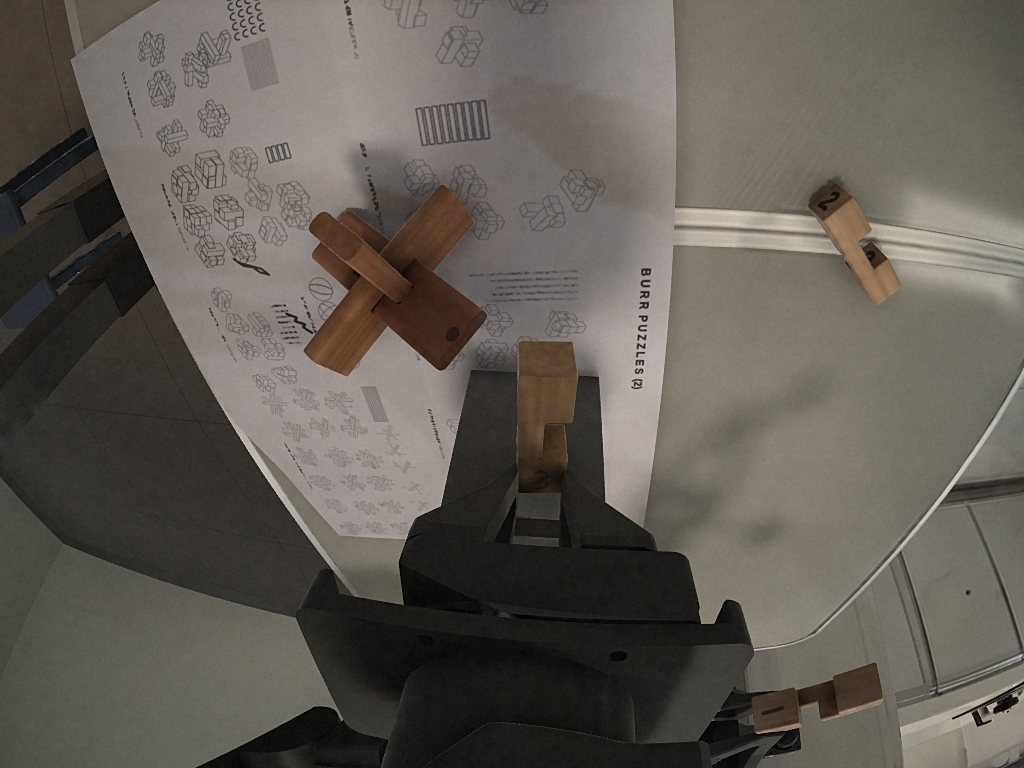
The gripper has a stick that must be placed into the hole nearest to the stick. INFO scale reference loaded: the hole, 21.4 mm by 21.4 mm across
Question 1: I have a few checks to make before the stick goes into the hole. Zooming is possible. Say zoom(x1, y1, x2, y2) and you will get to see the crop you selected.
zoom(400, 340, 630, 570)
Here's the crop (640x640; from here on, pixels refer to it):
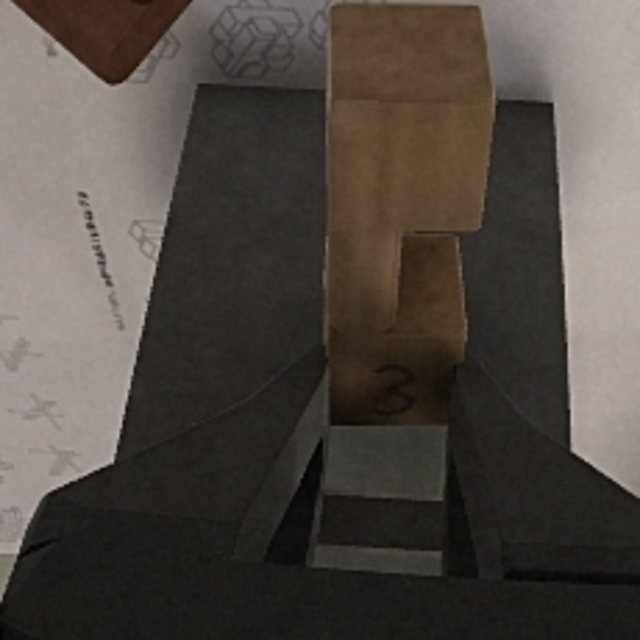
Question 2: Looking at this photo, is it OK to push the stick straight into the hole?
No. Twist the stick 5° clockwise, as seen from its tail end. Then push it straight in.
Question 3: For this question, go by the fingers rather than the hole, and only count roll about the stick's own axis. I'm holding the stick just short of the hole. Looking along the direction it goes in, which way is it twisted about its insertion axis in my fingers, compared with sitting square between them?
Counterclockwise
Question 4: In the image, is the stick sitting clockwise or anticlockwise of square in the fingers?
anticlockwise
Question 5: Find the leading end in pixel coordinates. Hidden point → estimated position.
[388, 377]
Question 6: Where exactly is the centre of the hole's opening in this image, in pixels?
[381, 434]
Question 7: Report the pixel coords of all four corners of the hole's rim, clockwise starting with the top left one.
[318, 375], [452, 383], [449, 495], [307, 486]
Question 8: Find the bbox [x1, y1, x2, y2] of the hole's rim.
[307, 375, 452, 495]
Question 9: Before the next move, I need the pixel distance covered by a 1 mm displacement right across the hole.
6.4
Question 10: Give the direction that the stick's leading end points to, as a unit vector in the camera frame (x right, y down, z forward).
[0.00, 0.74, 0.67]
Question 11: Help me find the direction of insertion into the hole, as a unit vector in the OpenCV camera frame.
[0.01, 0.74, 0.67]
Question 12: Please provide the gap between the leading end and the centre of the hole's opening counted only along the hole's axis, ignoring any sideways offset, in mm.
15 mm
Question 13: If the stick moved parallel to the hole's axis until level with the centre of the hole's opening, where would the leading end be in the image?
[384, 436]
